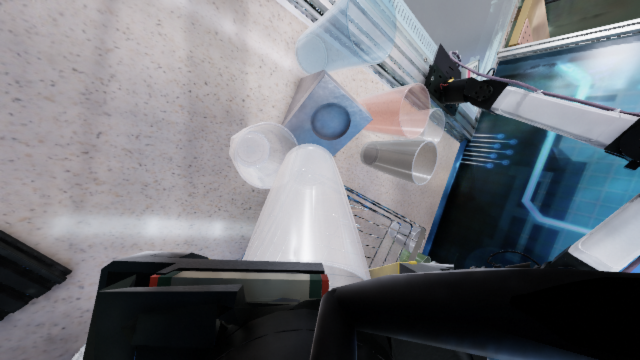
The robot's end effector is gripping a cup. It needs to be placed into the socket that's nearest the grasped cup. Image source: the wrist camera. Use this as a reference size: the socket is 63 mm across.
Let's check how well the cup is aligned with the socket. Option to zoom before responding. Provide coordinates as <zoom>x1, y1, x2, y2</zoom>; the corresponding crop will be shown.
<zoom>200, 10, 480, 290</zoom>
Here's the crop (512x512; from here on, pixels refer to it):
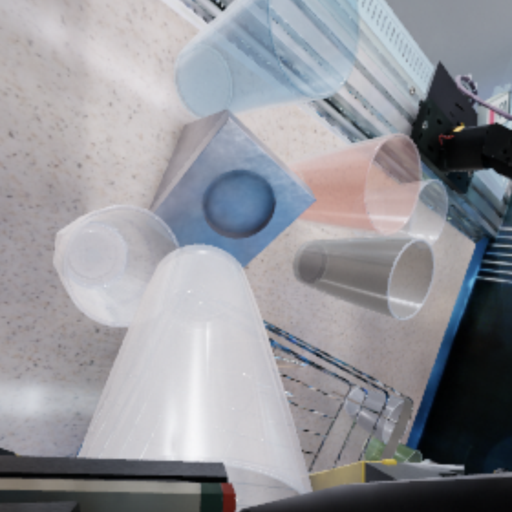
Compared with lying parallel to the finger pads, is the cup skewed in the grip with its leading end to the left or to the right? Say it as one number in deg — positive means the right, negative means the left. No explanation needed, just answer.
-1
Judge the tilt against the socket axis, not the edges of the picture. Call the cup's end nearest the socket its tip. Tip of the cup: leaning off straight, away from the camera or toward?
Away
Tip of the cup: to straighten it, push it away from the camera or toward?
Toward
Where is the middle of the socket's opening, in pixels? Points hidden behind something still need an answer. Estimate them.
[238, 206]
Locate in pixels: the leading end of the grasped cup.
[200, 284]
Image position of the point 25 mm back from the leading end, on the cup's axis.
[199, 309]
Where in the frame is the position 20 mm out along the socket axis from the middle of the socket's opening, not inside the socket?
[239, 217]
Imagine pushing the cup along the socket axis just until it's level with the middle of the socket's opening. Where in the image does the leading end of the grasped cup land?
[203, 207]
